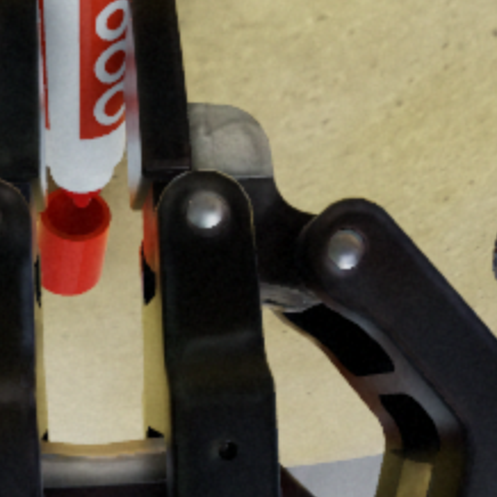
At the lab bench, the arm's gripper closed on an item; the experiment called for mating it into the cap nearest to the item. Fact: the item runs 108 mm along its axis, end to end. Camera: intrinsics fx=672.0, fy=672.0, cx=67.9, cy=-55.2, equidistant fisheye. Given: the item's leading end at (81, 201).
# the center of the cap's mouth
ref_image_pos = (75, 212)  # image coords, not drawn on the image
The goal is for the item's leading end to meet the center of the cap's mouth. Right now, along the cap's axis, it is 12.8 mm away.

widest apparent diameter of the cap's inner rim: 58 px
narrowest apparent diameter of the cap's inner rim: 44 px
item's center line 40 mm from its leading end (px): (81, 49)
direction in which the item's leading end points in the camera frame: [0.01, 0.89, 0.47]
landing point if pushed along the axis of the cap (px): (75, 237)
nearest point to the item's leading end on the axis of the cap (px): (81, 176)
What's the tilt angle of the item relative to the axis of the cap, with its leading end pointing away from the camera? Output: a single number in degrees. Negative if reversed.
-1
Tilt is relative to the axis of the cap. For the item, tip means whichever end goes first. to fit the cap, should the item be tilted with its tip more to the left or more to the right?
left
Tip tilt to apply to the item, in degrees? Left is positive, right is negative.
+6°
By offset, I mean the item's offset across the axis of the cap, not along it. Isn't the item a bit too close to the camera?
Yes
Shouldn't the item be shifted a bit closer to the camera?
No
